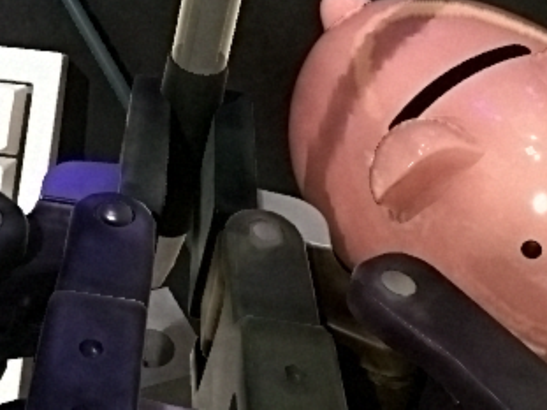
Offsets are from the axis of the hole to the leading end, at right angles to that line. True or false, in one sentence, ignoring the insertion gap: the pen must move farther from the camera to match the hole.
True, it must move farther from the camera.
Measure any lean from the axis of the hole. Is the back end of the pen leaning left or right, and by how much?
Right, 4°
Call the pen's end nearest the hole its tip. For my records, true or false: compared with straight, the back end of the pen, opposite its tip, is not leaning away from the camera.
True
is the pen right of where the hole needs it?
no
